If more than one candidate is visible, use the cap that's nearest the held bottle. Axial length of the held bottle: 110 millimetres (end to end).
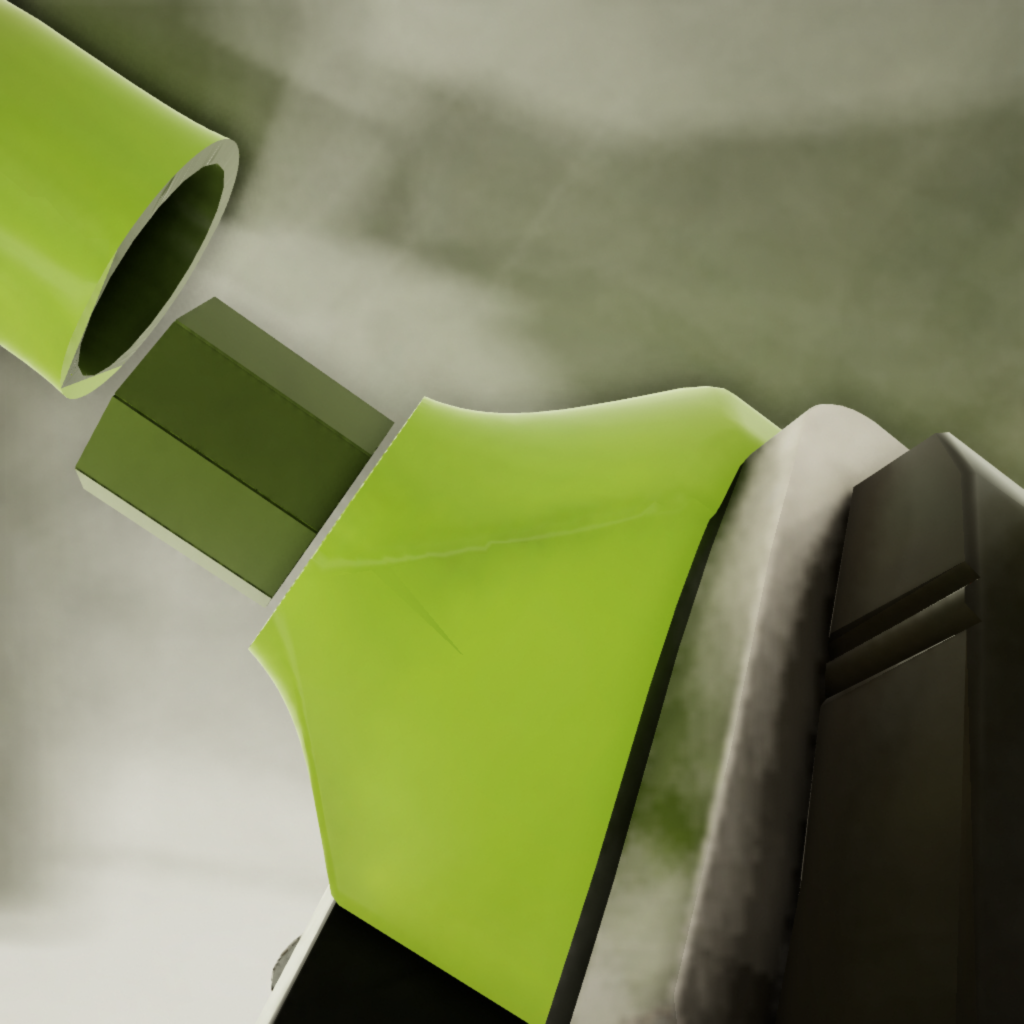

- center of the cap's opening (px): (153, 271)
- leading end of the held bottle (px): (148, 392)
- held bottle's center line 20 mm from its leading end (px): (410, 571)
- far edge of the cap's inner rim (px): (173, 291)
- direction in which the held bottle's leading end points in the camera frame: [-0.81, -0.57, -0.14]
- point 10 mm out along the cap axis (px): (286, 359)
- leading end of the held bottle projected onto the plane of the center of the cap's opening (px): (87, 353)
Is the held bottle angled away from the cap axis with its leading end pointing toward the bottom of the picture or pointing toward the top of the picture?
up
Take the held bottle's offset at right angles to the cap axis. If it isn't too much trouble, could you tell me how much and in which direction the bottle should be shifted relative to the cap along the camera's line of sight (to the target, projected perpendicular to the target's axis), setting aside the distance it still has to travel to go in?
2.5 mm away from the camera
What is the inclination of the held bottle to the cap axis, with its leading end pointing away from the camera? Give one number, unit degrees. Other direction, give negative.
1
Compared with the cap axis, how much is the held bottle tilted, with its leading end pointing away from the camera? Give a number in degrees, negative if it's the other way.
1
